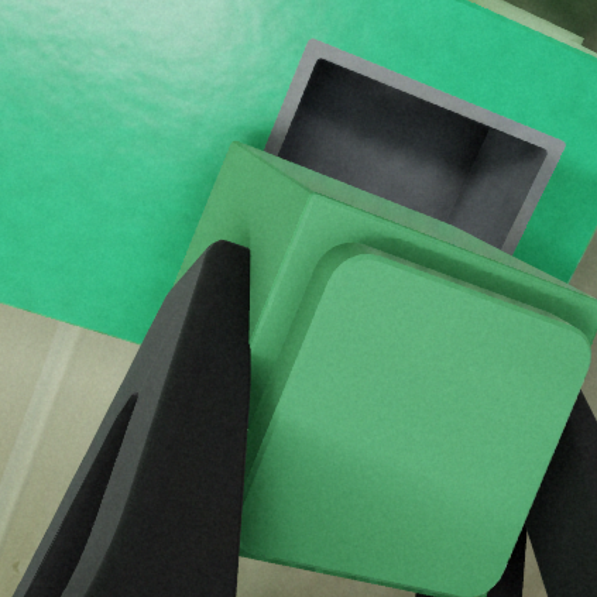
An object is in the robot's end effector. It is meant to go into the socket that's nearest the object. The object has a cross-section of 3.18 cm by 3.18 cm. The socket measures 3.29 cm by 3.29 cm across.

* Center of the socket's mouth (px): [386, 218]
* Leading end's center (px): [300, 299]
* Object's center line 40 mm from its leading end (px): [411, 423]
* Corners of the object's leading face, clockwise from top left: [231, 138], [452, 225], [362, 443], [133, 380]
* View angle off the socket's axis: 22°
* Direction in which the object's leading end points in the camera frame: [-0.35, -0.17, 0.92]
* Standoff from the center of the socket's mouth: 5.0 mm
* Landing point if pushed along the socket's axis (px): [298, 283]

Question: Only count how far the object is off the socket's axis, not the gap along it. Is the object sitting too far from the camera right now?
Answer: Yes

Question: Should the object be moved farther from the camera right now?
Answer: No

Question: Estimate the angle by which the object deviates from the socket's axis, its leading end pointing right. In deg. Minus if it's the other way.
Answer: -13

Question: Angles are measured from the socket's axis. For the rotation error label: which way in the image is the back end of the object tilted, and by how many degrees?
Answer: Right, 13°

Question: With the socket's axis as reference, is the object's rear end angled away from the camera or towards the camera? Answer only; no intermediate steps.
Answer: Towards

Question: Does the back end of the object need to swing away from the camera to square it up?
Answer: Yes

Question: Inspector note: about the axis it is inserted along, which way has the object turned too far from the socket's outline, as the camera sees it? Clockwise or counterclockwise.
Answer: clockwise

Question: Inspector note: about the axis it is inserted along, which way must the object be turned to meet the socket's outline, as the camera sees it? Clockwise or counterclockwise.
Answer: counterclockwise
